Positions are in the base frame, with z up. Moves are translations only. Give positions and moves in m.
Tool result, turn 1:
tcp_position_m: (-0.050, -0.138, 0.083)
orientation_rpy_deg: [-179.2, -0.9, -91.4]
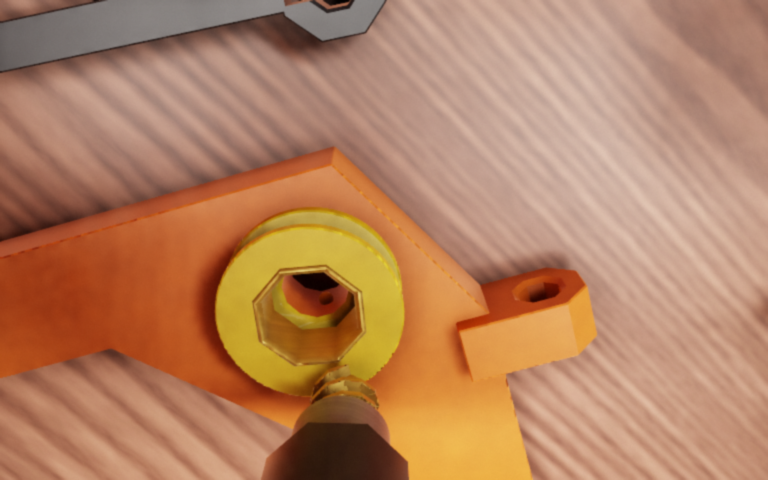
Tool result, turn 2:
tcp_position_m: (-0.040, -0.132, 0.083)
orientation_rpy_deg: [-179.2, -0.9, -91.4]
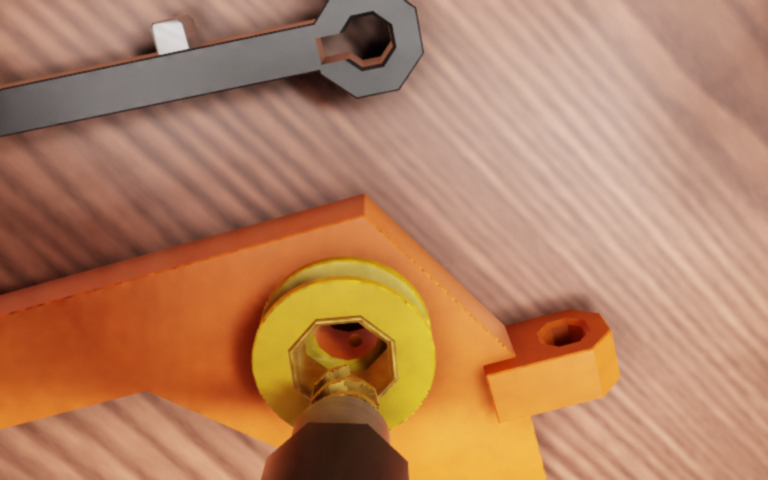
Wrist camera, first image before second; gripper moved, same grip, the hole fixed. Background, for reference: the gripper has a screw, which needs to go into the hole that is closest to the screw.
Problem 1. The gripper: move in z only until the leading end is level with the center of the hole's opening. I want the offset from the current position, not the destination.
(0.000, 0.000, -0.002)

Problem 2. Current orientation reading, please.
[-179.2, -0.9, -91.4]

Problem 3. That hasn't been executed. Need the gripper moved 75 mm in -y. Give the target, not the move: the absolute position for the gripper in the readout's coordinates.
(-0.040, -0.207, 0.083)

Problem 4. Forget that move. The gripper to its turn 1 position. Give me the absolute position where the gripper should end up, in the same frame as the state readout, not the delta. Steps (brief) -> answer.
Now at (-0.040, -0.132, 0.083)
Move by (-0.010, -0.006, 0.000)
x: -0.040 - 0.010 = -0.050
y: -0.132 - 0.006 = -0.138
z: 0.083 + 0.000 = 0.083
Answer: (-0.050, -0.138, 0.083)
